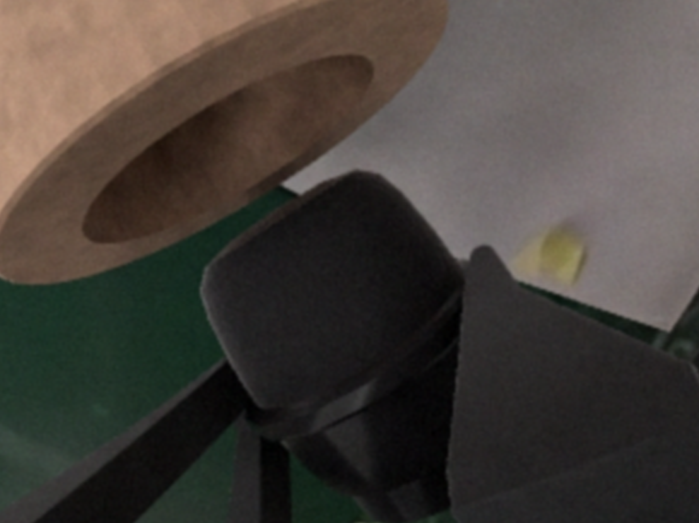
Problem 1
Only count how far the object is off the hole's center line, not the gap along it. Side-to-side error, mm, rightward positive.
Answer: 1.4 mm

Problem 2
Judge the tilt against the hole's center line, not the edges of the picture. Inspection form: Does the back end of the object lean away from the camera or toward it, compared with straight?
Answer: The back end leans 8.5° away from the camera.

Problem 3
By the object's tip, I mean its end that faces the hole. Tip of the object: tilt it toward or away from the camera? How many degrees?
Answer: Away, 8.5°

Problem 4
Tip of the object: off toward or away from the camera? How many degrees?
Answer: Toward, 8.5°

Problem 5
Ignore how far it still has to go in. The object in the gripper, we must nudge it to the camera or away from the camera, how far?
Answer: To the camera, 21.3 mm.

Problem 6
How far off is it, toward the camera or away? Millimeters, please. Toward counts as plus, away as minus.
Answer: -21.3 mm

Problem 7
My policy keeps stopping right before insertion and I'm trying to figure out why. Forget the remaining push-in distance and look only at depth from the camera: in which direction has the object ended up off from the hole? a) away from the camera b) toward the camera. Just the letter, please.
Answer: a

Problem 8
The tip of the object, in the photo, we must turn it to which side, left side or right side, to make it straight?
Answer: right
